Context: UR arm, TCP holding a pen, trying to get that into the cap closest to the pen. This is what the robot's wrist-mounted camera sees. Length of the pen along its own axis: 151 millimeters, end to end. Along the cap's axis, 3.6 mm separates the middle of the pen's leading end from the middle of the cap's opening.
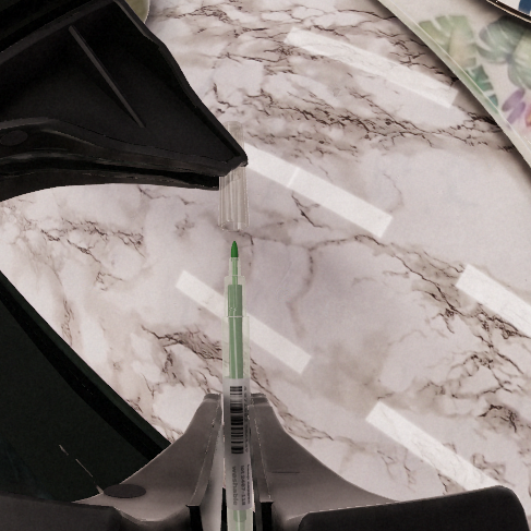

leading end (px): (234, 240)
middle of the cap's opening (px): (234, 226)
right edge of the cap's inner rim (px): (246, 225)
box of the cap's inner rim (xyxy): [221, 222, 246, 230]
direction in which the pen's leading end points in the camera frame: [-0.02, -1.00, 0.00]
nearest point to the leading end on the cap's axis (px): (234, 236)
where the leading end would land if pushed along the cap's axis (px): (234, 231)
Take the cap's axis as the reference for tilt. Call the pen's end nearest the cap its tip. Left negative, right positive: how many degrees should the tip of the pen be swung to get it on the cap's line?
-2°
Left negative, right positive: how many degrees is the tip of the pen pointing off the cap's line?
2°
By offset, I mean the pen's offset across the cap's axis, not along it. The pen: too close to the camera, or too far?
Too far
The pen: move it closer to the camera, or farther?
Closer
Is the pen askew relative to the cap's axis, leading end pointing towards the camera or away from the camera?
towards
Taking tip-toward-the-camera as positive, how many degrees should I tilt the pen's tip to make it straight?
-6 degrees
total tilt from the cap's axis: 6°
